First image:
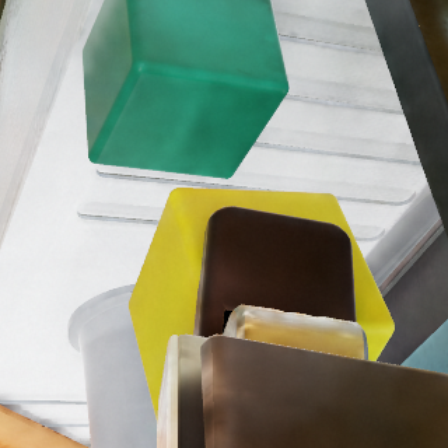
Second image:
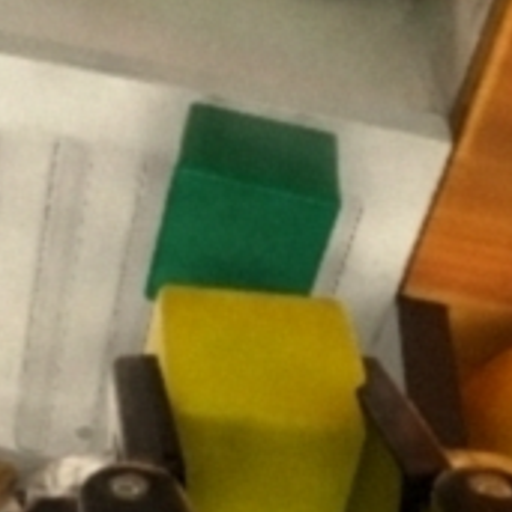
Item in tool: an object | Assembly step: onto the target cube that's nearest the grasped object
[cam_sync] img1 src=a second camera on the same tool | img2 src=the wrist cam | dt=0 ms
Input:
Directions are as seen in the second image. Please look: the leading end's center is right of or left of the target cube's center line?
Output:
Right
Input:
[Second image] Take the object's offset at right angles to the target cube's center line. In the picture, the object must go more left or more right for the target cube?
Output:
More left
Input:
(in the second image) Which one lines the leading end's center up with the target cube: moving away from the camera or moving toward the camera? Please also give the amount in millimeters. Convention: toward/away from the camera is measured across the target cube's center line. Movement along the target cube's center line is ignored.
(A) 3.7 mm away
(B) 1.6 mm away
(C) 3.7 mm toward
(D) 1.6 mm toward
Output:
C
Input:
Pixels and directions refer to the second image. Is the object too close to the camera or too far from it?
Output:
Too far
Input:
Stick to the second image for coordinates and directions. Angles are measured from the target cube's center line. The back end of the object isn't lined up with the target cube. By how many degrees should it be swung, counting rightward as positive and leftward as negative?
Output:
-10°
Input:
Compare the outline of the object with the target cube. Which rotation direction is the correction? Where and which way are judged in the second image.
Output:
Clockwise
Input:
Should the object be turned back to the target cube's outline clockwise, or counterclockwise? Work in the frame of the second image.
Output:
clockwise
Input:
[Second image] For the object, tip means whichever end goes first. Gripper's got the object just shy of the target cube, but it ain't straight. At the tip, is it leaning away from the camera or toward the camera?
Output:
Toward
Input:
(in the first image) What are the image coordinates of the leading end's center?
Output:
(229, 246)
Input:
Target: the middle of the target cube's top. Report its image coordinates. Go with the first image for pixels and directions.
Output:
(189, 130)
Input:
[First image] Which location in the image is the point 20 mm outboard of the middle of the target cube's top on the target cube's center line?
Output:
(203, 222)
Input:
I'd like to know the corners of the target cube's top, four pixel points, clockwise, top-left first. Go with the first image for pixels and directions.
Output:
(138, 66), (293, 90), (232, 183), (88, 168)
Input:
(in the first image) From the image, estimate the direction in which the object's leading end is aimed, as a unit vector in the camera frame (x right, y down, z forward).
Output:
[-0.30, -0.67, 0.68]
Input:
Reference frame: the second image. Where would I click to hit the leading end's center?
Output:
(232, 358)
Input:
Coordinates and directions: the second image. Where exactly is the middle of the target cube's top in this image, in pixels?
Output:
(238, 256)
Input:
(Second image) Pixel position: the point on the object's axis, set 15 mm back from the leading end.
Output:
(243, 424)
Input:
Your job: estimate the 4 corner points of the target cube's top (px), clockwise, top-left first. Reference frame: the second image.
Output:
(175, 166), (345, 206), (295, 339), (141, 302)
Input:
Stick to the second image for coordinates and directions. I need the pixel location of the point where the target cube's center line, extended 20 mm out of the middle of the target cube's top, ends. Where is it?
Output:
(231, 320)
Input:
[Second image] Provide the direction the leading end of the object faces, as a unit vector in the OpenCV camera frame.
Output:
[0.00, -0.66, 0.75]
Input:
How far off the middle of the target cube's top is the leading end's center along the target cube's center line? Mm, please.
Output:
25.5 mm
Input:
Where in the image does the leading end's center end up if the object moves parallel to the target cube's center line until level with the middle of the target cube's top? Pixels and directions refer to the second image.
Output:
(240, 274)
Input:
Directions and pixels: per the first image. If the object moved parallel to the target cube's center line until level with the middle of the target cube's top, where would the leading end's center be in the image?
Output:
(209, 127)
